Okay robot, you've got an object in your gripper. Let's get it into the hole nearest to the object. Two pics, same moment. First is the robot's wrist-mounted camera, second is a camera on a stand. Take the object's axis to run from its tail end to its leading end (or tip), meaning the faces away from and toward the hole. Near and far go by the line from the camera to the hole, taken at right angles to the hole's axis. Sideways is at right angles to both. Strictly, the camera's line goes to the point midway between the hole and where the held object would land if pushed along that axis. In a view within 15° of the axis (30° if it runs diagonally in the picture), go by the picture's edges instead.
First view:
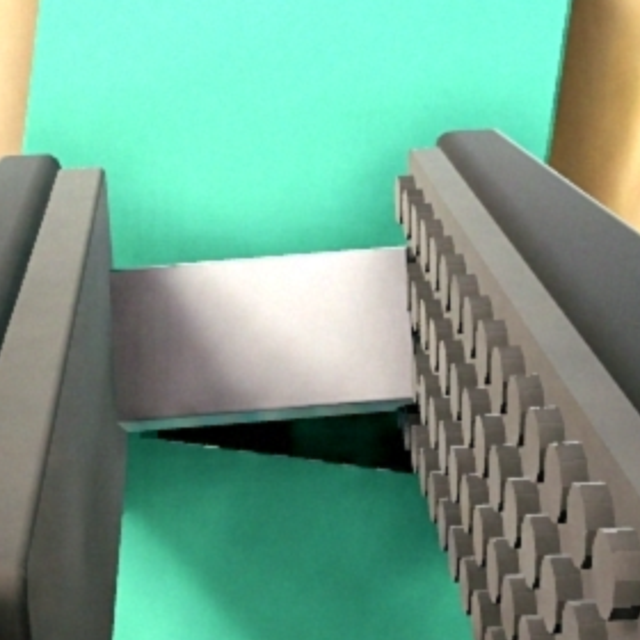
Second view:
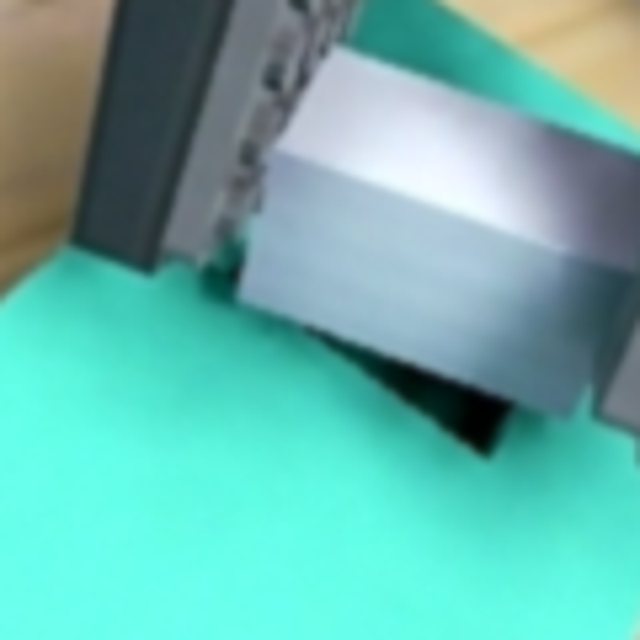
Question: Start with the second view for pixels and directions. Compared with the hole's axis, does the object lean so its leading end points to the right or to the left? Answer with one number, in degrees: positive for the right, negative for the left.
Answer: +9
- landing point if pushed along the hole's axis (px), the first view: [262, 355]

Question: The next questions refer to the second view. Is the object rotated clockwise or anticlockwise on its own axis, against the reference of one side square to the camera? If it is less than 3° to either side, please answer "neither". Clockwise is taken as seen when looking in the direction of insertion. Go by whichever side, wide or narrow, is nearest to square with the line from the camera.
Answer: neither
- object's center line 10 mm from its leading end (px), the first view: [260, 337]
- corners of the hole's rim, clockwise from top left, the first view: [157, 295], [433, 328], [412, 474], [139, 438]
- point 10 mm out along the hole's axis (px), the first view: [268, 378]
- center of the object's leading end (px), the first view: [255, 352]
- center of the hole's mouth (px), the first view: [284, 384]

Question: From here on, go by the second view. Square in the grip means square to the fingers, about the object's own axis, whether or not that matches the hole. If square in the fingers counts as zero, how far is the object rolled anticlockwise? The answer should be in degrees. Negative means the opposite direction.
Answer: +1
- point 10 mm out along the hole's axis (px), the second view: [448, 201]
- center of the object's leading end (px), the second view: [422, 300]
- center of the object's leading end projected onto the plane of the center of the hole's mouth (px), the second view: [396, 343]

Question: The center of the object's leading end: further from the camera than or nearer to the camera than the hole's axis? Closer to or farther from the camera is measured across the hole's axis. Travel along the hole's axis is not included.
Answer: nearer

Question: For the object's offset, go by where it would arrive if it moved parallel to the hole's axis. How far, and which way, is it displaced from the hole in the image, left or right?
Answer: 1.8 mm right

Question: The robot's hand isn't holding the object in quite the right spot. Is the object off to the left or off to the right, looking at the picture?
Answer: It's off to the right.
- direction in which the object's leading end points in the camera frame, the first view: [-0.02, -0.04, 1.00]
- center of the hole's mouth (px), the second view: [384, 307]
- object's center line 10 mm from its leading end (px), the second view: [467, 178]

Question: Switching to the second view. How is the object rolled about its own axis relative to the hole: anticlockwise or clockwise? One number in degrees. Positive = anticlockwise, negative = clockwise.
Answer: +12

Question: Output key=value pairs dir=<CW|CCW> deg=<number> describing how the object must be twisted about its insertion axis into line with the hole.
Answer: dir=CW deg=12

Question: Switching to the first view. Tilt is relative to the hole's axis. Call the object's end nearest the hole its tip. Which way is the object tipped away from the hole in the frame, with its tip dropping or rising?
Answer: dropping

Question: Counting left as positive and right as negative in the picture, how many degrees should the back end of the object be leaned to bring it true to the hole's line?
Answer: 9°
